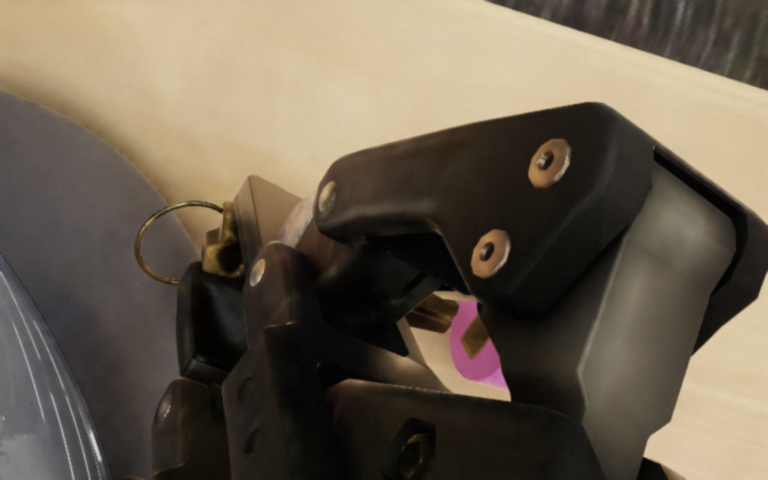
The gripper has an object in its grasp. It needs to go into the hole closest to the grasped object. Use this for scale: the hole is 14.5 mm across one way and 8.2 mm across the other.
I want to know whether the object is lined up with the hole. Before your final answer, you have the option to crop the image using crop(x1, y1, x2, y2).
crop(380, 240, 520, 380)
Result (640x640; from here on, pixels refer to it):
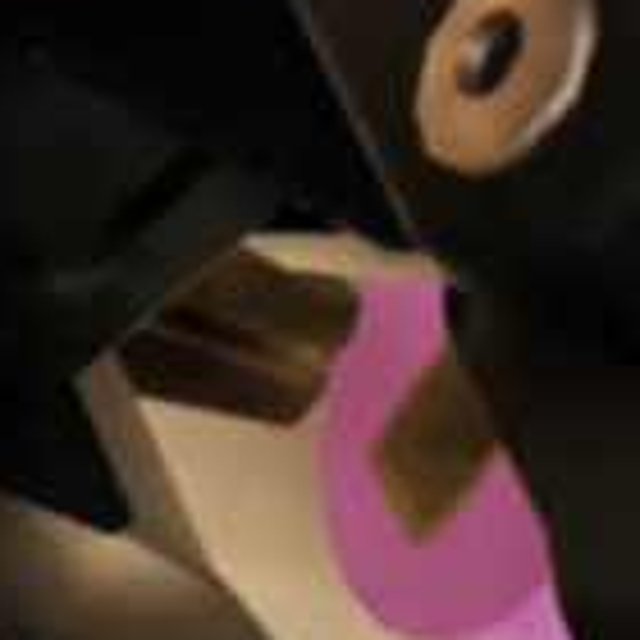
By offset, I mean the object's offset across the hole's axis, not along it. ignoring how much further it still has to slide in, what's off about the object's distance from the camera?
it's too far
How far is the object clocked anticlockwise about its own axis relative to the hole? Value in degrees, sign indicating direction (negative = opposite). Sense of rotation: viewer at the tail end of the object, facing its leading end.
-2
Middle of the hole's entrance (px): (472, 395)
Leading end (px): (325, 343)
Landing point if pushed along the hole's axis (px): (448, 383)
